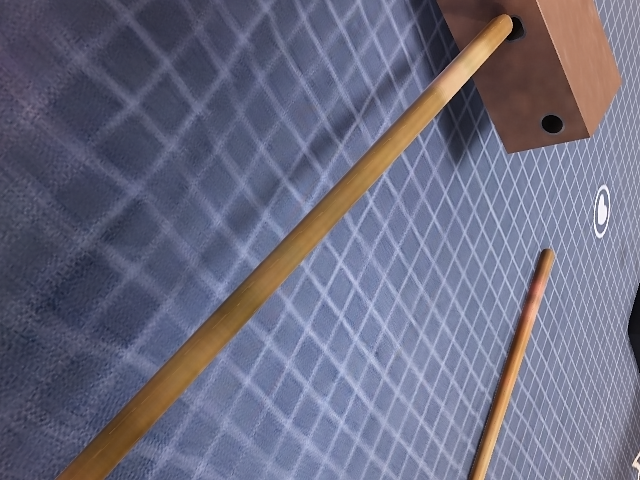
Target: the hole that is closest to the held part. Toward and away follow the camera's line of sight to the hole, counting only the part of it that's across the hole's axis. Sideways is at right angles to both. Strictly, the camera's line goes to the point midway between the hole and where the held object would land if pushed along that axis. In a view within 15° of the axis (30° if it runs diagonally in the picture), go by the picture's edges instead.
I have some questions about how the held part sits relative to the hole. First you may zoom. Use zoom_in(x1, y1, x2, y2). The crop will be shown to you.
zoom_in(450, 0, 550, 100)
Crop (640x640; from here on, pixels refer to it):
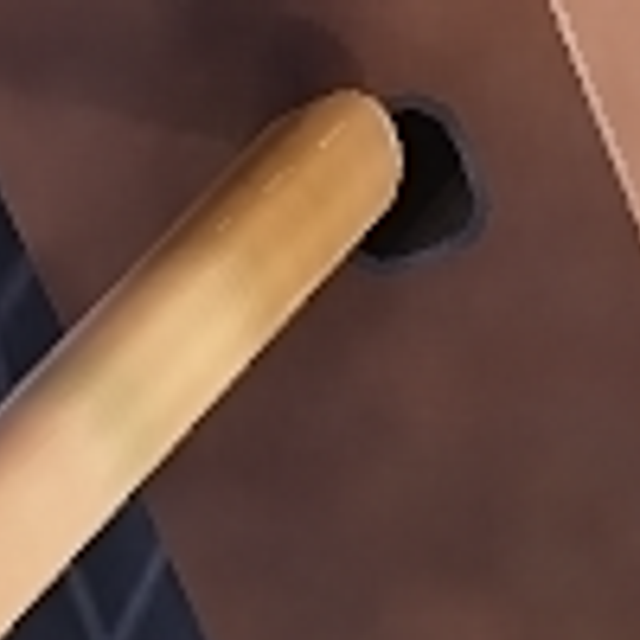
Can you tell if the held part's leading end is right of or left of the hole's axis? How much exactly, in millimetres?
Left, 3.5 mm
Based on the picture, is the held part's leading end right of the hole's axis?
No
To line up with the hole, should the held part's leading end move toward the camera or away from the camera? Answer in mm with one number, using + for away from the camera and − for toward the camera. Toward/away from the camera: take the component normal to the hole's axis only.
3.0
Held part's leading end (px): x=352, y=140
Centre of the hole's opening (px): x=396, y=185
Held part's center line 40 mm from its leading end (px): x=33, y=483
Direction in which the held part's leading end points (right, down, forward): [0.56, -0.62, 0.55]
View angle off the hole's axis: 31 degrees
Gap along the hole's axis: 4.6 mm
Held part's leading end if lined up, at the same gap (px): x=365, y=221
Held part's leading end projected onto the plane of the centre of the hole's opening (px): x=383, y=105
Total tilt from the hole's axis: 1 degree
